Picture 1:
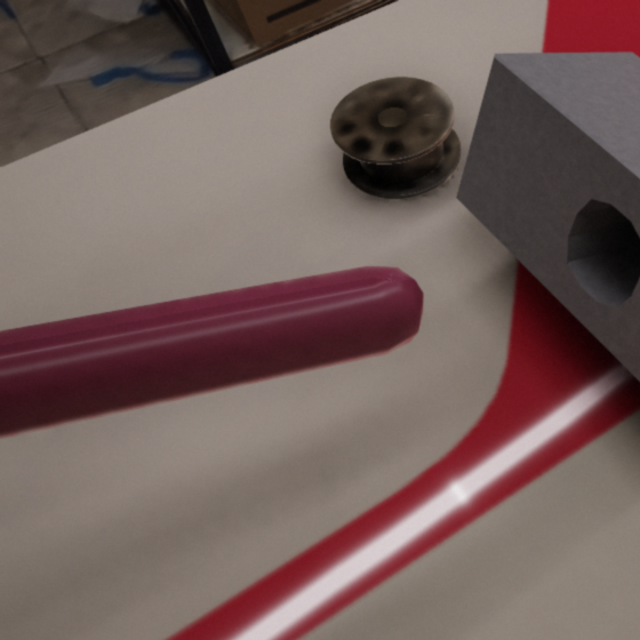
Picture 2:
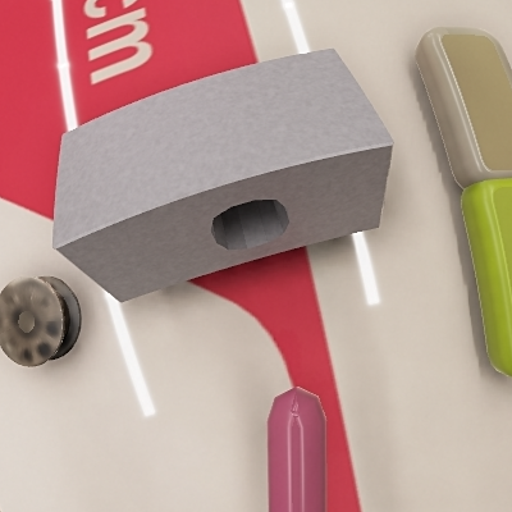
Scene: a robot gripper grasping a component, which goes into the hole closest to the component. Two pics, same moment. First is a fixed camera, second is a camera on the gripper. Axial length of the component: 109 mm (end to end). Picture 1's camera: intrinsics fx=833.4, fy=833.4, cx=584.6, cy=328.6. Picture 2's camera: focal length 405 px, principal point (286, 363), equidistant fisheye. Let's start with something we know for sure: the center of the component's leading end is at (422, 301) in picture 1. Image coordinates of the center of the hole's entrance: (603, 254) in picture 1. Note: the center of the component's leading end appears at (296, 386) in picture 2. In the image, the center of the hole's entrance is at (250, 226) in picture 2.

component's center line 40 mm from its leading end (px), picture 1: (59, 373)
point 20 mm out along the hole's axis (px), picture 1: (501, 278)
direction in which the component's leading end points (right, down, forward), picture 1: [0.90, -0.21, 0.39]
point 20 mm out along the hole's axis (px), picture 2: (274, 316)
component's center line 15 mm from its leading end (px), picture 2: (297, 474)
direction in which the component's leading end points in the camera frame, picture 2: [-0.01, -1.00, 0.04]
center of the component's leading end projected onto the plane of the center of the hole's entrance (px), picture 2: (253, 225)
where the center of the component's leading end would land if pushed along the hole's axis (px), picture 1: (605, 256)
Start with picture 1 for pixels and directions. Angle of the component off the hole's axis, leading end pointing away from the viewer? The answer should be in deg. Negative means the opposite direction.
-19
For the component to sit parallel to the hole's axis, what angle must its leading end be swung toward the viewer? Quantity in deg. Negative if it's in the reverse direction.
-19
